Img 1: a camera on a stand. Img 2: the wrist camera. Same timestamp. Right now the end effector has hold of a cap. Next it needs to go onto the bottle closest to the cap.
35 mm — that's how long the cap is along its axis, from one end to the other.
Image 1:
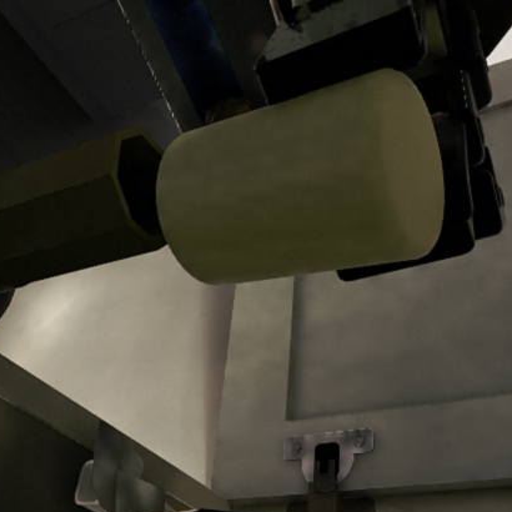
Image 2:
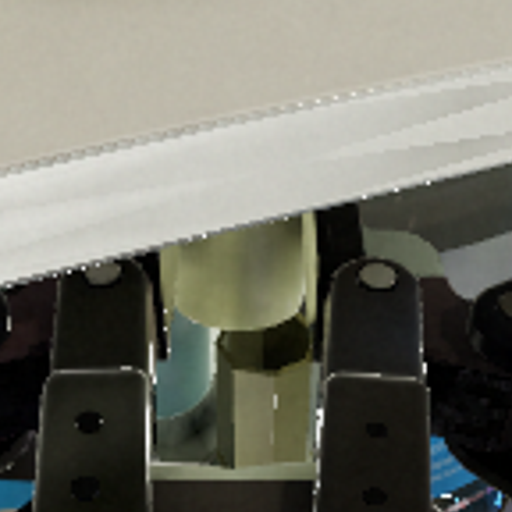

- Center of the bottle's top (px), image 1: (149, 186)
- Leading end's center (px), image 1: (204, 210)
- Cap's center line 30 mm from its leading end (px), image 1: (384, 173)
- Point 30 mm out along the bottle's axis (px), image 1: (325, 132)
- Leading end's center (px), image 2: (238, 300)
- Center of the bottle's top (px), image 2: (267, 339)
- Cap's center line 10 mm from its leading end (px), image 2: (239, 253)
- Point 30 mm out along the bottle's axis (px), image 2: (268, 212)
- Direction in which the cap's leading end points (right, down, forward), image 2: [0.01, 0.90, 0.43]
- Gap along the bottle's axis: 8.2 mm
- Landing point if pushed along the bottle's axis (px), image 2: (238, 333)
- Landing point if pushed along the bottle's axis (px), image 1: (160, 222)
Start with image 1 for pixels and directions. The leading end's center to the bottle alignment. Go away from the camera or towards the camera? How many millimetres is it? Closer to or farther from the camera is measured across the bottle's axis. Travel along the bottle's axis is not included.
Towards, 0.2 mm
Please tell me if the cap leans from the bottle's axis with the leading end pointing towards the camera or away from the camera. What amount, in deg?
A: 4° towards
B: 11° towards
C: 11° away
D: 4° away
C
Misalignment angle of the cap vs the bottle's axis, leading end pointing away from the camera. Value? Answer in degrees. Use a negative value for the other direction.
11
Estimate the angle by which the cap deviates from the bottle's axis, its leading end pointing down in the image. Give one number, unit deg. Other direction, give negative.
-3
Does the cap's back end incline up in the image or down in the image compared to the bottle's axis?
Down
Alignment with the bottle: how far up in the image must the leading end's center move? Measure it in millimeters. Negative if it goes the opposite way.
5.9
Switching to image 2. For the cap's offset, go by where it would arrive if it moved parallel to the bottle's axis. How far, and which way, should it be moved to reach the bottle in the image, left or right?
5.6 mm right
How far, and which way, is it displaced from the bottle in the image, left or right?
5.6 mm left
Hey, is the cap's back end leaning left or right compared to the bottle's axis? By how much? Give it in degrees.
Right, 2°
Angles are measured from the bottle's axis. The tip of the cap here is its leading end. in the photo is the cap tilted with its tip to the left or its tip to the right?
left
